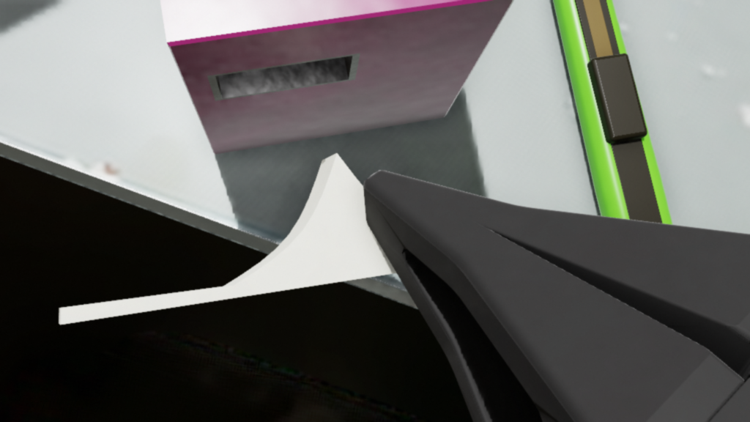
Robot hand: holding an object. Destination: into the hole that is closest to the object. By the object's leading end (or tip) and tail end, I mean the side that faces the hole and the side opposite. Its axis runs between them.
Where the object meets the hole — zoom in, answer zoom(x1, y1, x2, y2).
zoom(70, 22, 470, 422)
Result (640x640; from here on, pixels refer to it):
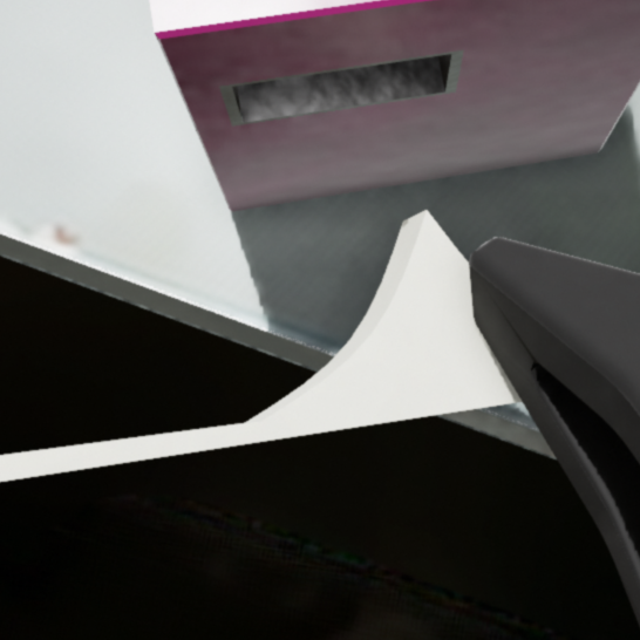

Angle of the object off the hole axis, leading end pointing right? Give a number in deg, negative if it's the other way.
3

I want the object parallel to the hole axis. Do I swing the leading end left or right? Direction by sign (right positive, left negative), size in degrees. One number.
-3

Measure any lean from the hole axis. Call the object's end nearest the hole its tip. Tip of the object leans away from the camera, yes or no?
No

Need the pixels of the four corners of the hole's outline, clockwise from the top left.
(231, 86), (451, 54), (445, 92), (242, 122)

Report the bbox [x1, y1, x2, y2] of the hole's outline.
[231, 54, 451, 122]

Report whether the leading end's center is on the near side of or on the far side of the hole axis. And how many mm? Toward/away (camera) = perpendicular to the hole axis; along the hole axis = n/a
13.5 mm to the far side

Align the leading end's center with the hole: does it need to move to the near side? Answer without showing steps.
Yes

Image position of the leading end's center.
(415, 215)

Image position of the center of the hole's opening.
(344, 89)

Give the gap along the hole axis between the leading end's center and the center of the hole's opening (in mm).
13.7

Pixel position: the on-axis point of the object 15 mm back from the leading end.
(431, 328)

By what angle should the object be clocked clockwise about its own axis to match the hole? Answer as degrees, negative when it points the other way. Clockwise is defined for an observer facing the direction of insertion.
-17

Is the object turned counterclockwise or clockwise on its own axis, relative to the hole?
Clockwise

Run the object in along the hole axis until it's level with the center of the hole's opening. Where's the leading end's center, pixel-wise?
(396, 116)

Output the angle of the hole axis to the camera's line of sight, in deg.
70

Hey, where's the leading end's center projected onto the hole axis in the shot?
(363, 197)

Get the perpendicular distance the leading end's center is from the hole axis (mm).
14.7
